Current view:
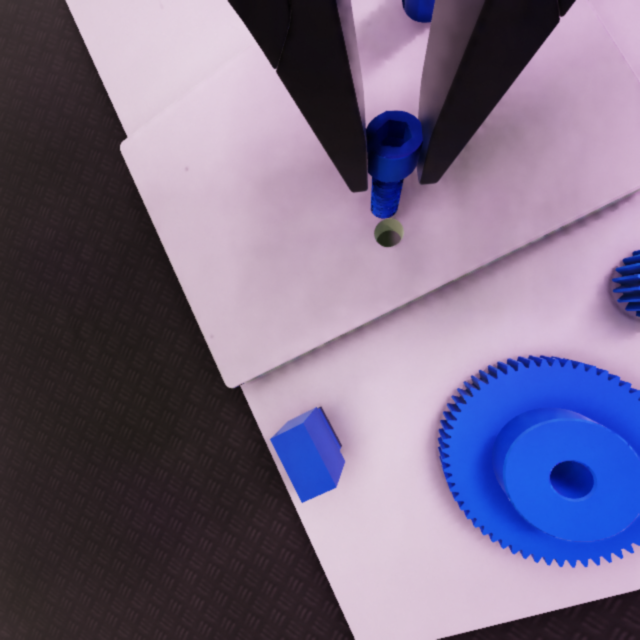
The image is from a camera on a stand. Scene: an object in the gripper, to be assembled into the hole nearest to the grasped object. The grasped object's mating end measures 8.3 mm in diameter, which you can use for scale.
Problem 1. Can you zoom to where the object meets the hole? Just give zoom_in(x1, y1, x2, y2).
zoom_in(320, 110, 490, 280)
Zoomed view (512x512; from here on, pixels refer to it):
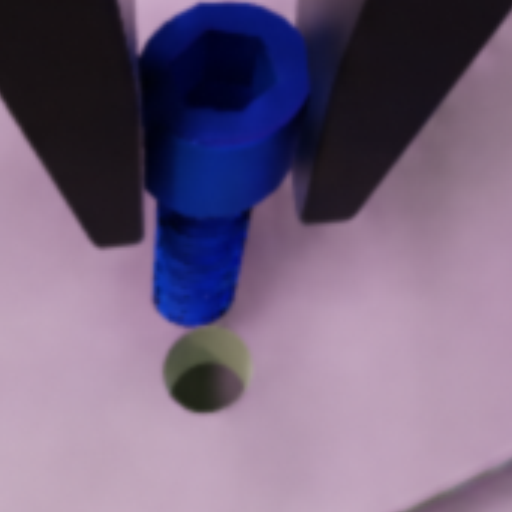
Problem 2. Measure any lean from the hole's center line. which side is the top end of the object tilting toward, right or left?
right
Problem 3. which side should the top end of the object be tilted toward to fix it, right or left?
left
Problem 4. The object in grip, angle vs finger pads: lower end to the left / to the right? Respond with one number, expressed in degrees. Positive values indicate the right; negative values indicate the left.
-3
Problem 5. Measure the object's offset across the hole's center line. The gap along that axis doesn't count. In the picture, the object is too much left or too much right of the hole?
Too much left
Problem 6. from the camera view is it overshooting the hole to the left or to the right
to the left
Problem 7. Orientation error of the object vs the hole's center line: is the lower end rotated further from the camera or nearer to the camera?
Nearer
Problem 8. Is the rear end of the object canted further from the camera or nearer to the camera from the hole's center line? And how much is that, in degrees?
Further, 14 degrees
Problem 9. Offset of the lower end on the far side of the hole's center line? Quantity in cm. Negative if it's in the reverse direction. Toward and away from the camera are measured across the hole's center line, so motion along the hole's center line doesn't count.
0.68
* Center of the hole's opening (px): [207, 369]
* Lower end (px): [193, 293]
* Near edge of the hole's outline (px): [208, 412]
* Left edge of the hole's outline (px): [163, 374]
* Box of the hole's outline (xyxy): [164, 326, 250, 412]
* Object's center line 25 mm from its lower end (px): [222, 100]
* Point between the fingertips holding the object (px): [230, 187]
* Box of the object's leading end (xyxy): [151, 258, 234, 330]
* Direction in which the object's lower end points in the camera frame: [0.11, 0.24, 0.97]
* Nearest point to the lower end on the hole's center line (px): [206, 359]
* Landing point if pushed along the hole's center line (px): [193, 307]
